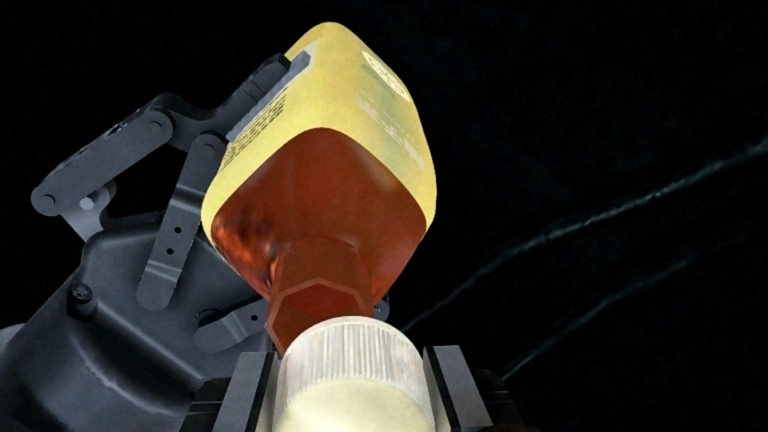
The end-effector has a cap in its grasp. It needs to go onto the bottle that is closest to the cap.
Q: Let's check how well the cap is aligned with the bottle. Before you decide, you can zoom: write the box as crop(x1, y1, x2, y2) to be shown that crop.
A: crop(220, 122, 530, 432)
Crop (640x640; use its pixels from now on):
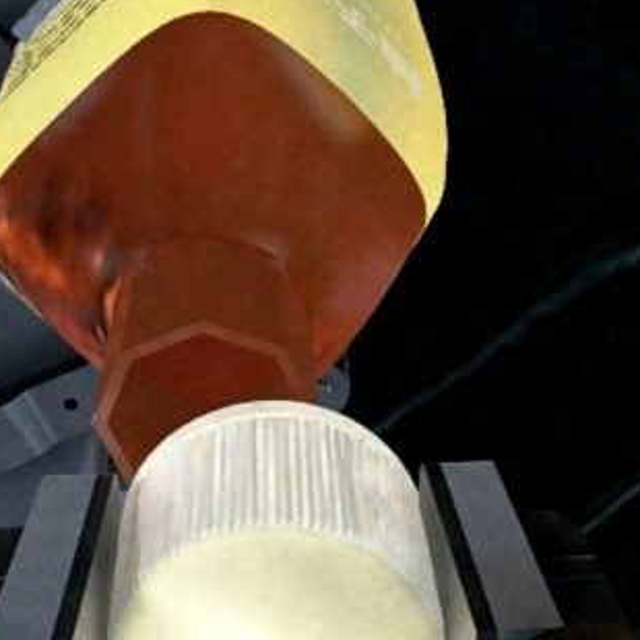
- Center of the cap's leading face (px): (275, 537)
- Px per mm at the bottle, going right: 9.2
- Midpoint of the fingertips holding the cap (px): (272, 592)
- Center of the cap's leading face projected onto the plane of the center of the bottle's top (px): (272, 446)
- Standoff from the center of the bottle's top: 17.0 mm
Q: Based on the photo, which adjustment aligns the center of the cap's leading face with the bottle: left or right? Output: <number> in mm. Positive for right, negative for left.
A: -7.2
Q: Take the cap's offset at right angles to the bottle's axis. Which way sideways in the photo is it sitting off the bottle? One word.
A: right
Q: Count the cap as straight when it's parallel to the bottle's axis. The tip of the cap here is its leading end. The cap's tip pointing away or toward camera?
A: away
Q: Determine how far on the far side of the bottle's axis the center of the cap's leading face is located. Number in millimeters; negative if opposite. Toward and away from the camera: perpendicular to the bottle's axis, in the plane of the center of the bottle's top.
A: +3.3
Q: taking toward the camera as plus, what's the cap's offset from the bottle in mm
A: -3.3 mm
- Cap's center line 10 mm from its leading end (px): (276, 588)
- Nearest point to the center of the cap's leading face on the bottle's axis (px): (203, 510)
